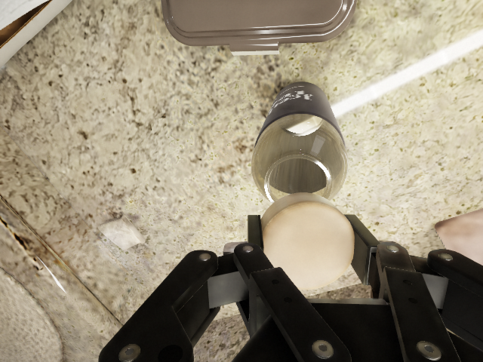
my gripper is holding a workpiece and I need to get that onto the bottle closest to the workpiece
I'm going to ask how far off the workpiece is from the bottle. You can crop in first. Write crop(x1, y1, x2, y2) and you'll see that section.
crop(180, 120, 370, 310)
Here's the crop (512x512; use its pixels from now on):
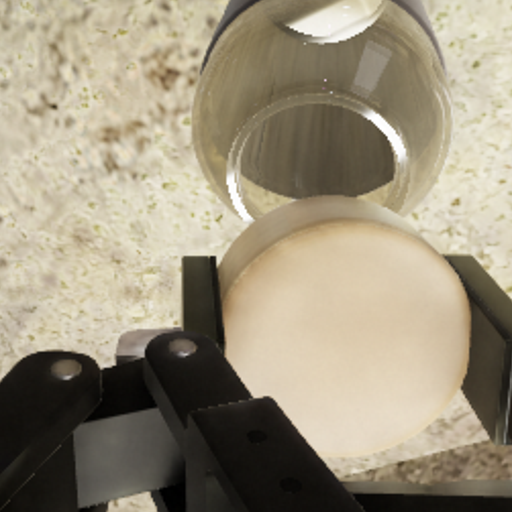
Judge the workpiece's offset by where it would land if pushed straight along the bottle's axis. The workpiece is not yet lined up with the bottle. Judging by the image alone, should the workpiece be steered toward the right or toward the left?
Toward the left
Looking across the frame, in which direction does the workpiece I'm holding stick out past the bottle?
To the right.
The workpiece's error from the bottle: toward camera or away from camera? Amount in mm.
Away from camera, 20.7 mm.
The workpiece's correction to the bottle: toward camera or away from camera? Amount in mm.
Toward camera, 20.7 mm.
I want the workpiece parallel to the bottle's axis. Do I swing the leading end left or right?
right
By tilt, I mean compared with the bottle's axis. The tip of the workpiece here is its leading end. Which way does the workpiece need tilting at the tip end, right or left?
Right
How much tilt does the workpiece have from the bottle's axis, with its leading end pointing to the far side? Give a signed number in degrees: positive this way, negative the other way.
13.3
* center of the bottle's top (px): (315, 178)
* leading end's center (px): (324, 303)
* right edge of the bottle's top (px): (410, 180)
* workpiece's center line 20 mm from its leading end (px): (343, 344)
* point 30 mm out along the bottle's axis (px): (313, 248)
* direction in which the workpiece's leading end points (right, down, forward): [0.02, -0.22, 0.97]
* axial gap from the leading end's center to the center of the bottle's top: 19.1 mm
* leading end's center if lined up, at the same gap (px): (314, 220)
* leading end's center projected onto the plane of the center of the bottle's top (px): (324, 255)
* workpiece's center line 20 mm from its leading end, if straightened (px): (323, 364)
